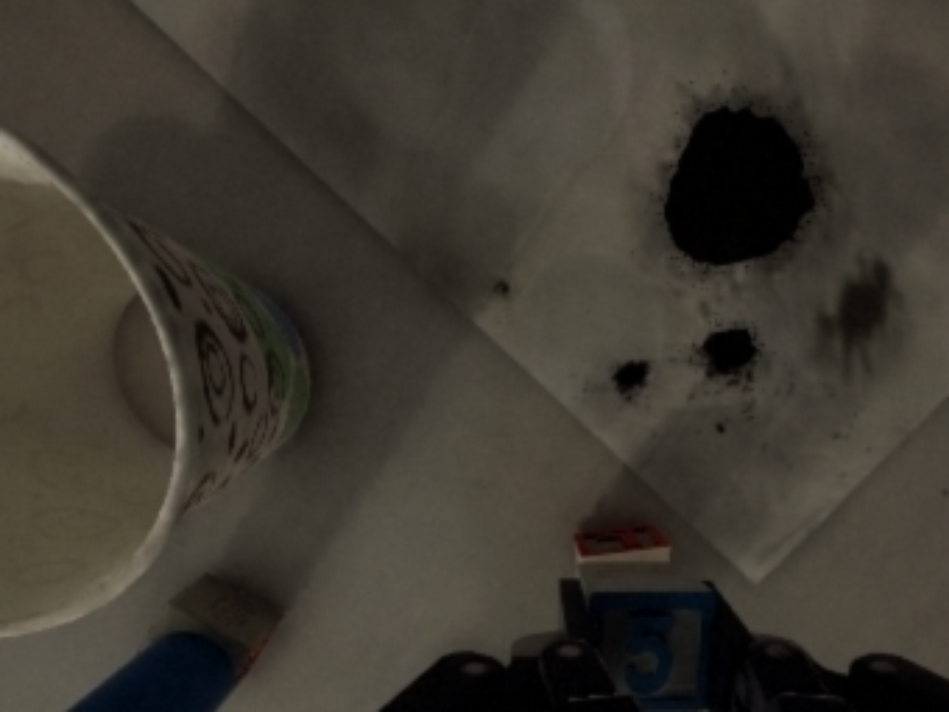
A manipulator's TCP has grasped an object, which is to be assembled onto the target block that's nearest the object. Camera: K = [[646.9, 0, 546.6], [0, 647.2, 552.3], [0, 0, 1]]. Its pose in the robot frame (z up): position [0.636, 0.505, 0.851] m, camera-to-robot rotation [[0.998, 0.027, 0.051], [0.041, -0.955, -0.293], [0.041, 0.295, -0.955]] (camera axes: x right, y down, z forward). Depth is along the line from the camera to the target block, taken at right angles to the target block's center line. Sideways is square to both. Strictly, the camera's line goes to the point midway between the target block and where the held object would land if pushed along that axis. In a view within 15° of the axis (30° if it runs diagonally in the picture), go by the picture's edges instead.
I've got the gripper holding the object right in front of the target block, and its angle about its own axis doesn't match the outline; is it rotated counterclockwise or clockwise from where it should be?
It's rotated 8° clockwise from where it should be.
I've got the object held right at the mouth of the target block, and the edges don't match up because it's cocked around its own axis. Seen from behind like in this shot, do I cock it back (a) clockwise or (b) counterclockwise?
b
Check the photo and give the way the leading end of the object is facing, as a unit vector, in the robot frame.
[-0.01, -0.10, -0.99]
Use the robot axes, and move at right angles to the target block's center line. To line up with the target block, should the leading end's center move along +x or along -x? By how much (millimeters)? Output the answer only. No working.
+x, 6.0 mm
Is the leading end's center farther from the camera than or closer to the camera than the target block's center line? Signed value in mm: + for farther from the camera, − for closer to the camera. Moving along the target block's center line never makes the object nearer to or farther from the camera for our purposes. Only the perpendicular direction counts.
-7.8
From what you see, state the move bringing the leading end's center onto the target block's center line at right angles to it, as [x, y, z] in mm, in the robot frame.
[6.0, -5.7, 0.0]
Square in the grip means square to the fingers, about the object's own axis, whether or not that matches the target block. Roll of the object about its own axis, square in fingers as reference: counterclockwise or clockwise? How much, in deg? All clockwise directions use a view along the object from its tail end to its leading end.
0°
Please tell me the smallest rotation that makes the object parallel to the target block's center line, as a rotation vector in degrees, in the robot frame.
[6, -1, 0]
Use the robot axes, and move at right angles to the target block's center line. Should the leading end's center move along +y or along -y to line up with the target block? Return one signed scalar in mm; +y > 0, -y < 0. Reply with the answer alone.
-5.7
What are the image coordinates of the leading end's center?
(627,614)
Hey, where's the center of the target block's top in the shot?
(629,595)
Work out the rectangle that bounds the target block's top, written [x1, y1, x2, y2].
[579, 545, 677, 643]
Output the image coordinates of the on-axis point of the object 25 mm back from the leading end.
(645,644)
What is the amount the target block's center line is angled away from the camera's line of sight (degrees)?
23°
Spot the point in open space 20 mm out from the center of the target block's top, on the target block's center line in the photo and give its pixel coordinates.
(640,619)
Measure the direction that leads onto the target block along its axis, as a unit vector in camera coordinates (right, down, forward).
[-0.04, -0.30, 0.95]
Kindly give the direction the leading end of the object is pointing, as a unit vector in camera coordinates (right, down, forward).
[-0.05, -0.20, 0.98]
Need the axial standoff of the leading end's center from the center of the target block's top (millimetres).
29.8 mm
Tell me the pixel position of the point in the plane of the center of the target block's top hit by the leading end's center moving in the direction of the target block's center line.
(612,578)
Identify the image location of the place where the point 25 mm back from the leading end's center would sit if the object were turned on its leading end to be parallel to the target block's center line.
(644,654)
